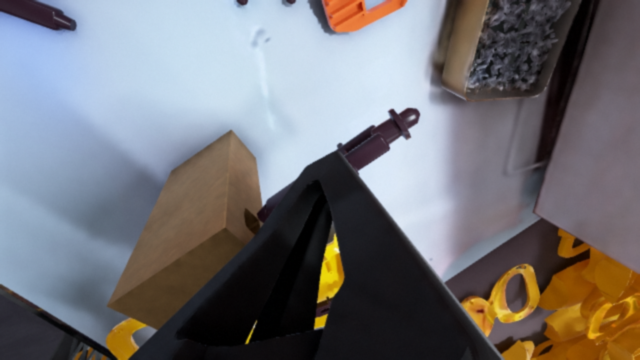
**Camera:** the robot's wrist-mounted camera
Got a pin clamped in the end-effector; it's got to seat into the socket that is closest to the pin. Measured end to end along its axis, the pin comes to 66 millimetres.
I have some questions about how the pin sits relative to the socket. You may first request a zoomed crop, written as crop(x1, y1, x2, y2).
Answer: crop(190, 180, 290, 280)
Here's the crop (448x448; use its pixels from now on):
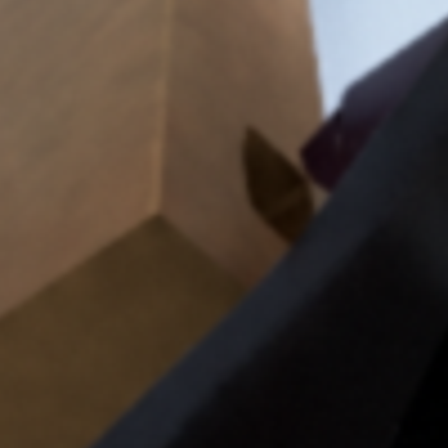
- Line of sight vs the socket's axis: 70°
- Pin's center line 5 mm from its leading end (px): (367, 139)
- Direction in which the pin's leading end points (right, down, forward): [-0.80, 0.54, 0.25]
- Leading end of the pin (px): (323, 169)
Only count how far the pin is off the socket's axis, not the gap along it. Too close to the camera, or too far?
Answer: Too close.
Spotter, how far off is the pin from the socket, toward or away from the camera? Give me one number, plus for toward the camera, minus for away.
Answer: +1.9 mm
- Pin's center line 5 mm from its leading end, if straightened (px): (371, 137)
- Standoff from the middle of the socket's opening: 4.8 mm
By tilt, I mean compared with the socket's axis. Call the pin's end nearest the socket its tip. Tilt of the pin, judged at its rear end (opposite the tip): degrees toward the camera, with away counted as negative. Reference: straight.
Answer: 11°
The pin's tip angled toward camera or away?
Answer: away
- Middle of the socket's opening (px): (281, 193)
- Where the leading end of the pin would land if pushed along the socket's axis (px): (276, 200)
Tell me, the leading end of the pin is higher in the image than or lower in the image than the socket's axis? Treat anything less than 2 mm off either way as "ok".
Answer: ok
